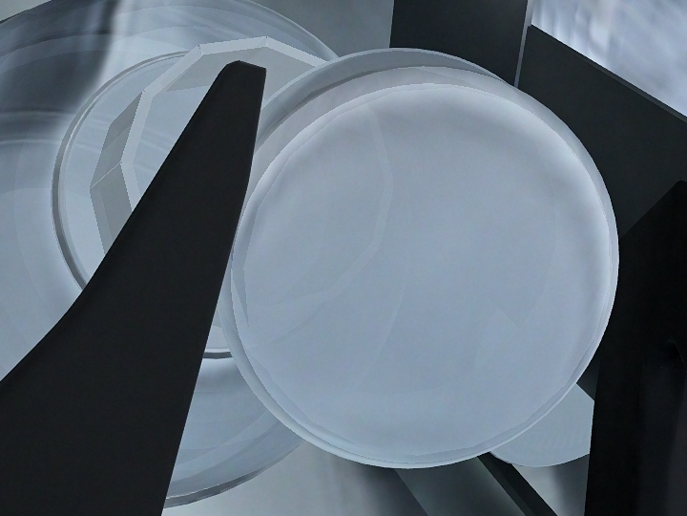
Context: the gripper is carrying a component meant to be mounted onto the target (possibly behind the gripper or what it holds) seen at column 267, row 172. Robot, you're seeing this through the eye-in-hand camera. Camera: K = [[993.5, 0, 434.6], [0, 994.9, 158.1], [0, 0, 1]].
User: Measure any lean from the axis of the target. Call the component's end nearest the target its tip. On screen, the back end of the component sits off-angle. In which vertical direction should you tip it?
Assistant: Up

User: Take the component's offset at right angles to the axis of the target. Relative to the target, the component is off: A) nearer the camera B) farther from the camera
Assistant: B

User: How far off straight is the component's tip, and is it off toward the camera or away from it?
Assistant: 24°, away from the camera

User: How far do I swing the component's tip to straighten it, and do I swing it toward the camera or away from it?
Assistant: 24°, toward the camera

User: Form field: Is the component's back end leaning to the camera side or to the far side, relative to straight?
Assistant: The back end leans 24° to the camera side.

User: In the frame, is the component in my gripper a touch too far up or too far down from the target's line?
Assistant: down

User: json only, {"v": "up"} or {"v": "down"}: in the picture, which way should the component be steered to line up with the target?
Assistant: {"v": "up"}
